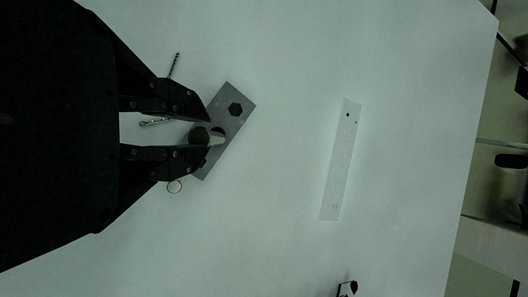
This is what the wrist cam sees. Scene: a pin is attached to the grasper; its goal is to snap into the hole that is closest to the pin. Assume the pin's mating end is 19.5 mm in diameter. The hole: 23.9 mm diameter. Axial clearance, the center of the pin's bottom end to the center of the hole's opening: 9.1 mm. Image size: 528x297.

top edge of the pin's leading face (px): [218, 131]
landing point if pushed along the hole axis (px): [218, 138]
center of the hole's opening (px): [217, 134]
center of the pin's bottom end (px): [218, 138]

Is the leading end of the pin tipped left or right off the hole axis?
right

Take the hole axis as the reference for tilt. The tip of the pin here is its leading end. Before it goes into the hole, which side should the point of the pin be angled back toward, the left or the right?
It should be angled back toward the left.
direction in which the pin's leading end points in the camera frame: [0.07, -0.06, 1.00]

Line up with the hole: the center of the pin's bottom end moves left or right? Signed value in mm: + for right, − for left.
-1.5
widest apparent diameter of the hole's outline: 16 px
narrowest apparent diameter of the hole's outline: 16 px
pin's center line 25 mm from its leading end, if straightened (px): [220, 138]
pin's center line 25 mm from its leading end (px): [212, 138]

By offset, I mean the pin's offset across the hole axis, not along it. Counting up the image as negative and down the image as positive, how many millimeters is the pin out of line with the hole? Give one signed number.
+5.9 mm
